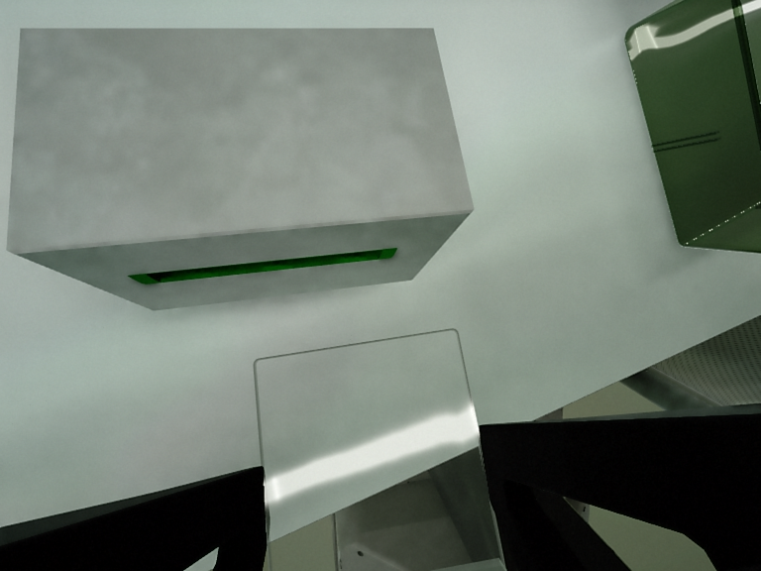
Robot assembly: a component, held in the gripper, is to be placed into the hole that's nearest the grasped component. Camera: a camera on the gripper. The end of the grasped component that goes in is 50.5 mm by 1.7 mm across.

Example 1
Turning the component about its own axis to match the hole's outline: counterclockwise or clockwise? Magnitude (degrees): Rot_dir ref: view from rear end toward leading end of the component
7.3° clockwise
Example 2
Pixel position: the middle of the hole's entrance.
[272, 265]
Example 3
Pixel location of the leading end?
[356, 343]
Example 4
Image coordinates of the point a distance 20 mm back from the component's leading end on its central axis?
[368, 428]
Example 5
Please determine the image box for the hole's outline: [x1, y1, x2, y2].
[145, 249, 383, 282]
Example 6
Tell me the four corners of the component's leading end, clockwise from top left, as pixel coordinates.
[253, 358], [456, 327], [454, 328], [255, 359]
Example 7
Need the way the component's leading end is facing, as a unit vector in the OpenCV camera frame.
[-0.15, -0.96, 0.22]
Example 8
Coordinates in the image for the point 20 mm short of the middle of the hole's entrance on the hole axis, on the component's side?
[280, 344]
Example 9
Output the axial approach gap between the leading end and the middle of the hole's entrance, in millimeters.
22.5
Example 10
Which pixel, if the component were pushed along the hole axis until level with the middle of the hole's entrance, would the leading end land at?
[344, 256]
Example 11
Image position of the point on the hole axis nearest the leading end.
[281, 354]
